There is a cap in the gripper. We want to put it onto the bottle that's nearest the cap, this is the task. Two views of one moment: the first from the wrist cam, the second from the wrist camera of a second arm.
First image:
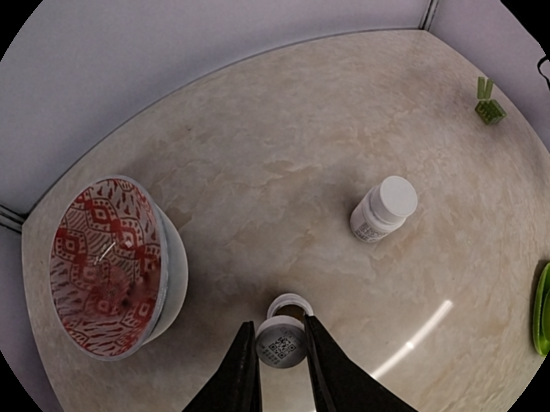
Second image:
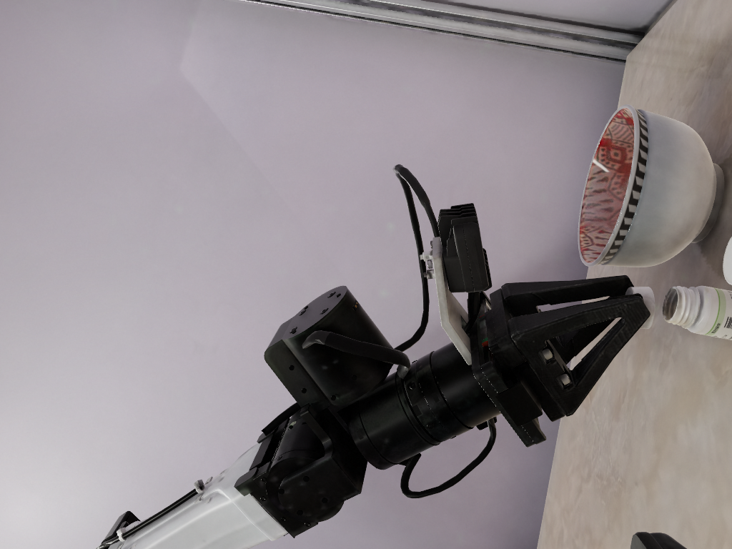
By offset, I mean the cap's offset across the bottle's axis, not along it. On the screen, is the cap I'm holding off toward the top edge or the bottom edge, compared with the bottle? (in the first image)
bottom
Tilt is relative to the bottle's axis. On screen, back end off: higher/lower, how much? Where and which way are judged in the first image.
Lower, 9.2°
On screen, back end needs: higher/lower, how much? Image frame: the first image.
Higher, 9.2°
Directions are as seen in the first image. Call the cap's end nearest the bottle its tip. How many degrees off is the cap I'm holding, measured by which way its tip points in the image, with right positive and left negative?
-2.2°
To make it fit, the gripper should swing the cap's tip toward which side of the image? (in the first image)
Right
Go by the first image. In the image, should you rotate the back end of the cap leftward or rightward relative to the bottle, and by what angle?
Leftward, 2.2°
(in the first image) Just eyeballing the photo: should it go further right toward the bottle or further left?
It should go further right.
